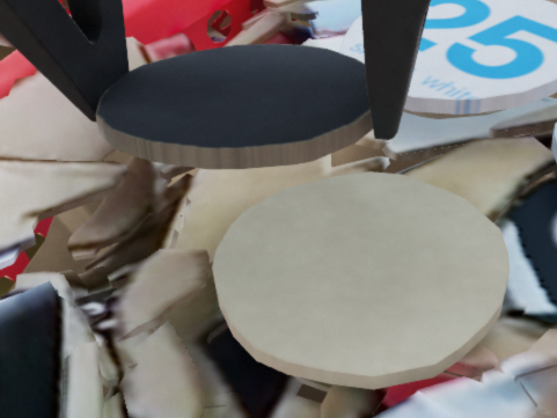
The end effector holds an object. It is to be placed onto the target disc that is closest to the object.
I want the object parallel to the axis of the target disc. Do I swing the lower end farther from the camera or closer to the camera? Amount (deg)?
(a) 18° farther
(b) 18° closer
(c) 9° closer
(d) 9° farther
d

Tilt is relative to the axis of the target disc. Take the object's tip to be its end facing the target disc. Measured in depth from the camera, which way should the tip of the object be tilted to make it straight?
Away from the camera

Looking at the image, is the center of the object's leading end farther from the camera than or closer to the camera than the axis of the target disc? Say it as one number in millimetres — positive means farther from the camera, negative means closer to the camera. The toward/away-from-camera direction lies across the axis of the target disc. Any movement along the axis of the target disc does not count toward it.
12.9

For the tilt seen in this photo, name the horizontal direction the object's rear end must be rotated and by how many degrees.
Left, 2°

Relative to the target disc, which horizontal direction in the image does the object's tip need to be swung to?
Right

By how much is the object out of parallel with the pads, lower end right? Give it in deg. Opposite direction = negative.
0

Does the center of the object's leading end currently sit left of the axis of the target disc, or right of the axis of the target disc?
Left

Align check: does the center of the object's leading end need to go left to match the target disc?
No
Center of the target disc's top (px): [357, 260]
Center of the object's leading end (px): [241, 108]
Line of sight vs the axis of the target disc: 48°
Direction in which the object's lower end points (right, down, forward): [0.08, 0.81, 0.59]
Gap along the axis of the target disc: 29.6 mm
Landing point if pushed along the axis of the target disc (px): [256, 228]
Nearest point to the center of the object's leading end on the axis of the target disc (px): [357, 135]
